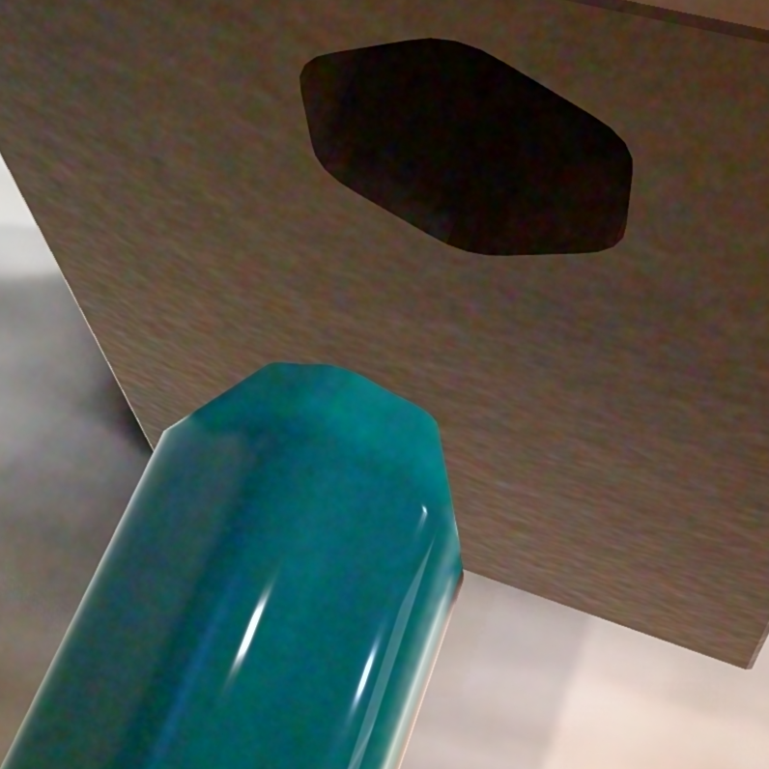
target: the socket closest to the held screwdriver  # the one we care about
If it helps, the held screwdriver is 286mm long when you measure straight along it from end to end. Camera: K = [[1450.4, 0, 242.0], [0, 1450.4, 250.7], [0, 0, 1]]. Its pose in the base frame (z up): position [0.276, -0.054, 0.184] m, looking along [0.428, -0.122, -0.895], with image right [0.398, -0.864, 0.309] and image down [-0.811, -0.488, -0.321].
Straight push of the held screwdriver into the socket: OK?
Yes. It's lined up and straight, so guide it straight in.
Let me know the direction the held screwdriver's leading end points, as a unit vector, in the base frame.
[1.00, 0.02, 0.02]
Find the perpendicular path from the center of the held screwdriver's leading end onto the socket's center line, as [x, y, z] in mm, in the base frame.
[0.0, -0.1, 0.0]
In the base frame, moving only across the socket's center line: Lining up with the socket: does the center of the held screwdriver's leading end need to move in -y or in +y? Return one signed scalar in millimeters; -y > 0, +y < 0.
0.1
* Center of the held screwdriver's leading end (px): [358, 396]
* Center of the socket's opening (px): [461, 157]
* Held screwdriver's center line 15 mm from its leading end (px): [269, 613]
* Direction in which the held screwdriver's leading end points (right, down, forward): [0.39, -0.83, 0.41]
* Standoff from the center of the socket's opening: 19.6 mm
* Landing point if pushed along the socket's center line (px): [460, 156]
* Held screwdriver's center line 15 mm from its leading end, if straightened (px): [267, 611]
